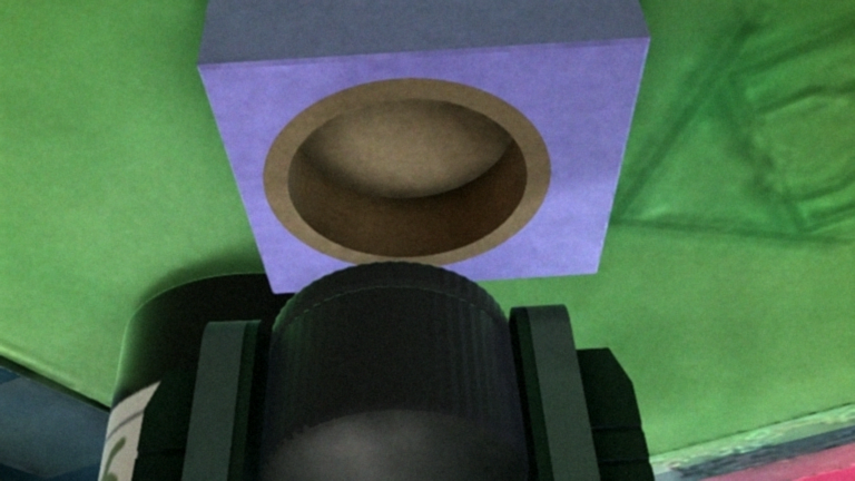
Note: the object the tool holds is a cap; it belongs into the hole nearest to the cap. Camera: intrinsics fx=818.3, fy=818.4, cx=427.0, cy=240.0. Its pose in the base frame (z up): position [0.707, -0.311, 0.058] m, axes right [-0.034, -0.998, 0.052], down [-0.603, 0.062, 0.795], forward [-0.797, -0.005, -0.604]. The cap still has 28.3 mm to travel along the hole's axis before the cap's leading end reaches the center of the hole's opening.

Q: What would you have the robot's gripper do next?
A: Swing the cap's tail end 10° farther from the camera, pivoting on its leading end. Move the cap 3 mm right. Then slide it straight in.
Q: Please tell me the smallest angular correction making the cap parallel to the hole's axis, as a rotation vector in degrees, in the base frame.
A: [0, -10, 0]
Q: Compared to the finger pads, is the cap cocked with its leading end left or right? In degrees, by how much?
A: 0°
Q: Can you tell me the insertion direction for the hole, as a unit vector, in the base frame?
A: [0.00, 0.00, -1.00]
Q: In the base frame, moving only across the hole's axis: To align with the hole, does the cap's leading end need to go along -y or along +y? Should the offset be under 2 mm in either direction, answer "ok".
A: -y
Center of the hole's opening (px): (408, 187)
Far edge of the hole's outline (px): (410, 257)
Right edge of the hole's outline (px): (527, 182)
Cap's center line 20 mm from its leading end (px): (394, 470)
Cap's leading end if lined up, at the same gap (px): (416, 341)
